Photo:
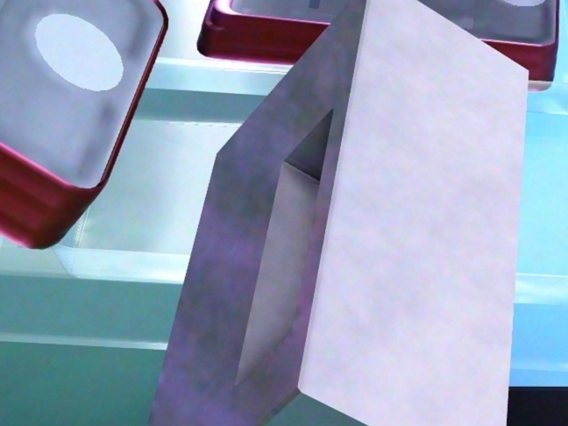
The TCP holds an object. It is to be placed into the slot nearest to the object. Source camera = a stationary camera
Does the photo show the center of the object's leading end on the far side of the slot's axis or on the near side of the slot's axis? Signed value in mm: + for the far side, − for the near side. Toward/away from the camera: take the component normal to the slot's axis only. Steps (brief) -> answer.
Leading end at x=117, y=130, slot at x=286, y=240
Gap along the axis ≈ 32.2 mm
Pushed straight in, it lands at x=284, y=221
Its miss has a component of 10.4 px to the far side
Scale that way ≈ 1.73 px/mm
Offset = 10.4 / 1.73 = 6.0 mm
So: 6.0

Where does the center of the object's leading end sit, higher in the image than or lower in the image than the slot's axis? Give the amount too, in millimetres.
Higher, 2.6 mm

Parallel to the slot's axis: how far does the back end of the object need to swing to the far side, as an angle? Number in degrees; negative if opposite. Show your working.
If it were straight, the object would be seen about 80° from end-on
It's seen about 81° from end-on
Its back end leans 81 - 80 = 1° to the far side, so its leading end points to the near side
So: -1

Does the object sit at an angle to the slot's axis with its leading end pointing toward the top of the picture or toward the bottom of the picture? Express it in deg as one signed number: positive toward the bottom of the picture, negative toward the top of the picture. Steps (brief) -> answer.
Leading end at x=117, y=130
10 mm back along its center line: x=63, y=97
If it were straight, that would be at x=62, y=100
The difference has a component of 3.6 px toward the top of the picture
At about 6.23 px/mm, that's 3.6 / 6.23 = 0.6 mm
Its back end leans asin(0.6 / 10) = 3° that way, so its leading end points toward the bottom of the picture
So: 3

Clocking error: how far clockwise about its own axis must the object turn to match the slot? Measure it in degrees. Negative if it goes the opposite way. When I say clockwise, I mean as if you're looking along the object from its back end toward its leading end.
2

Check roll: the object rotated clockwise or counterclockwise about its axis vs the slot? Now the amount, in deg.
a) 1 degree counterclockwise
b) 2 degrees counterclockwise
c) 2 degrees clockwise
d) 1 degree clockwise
b

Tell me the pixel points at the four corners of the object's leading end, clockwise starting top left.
x=176, y=15, x=104, y=197, x=52, y=257, x=128, y=75

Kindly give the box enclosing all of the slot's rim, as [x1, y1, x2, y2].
[233, 105, 334, 388]

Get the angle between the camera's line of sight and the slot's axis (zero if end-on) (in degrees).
73 degrees

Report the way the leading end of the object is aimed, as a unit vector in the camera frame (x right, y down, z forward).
[0.79, 0.50, 0.36]
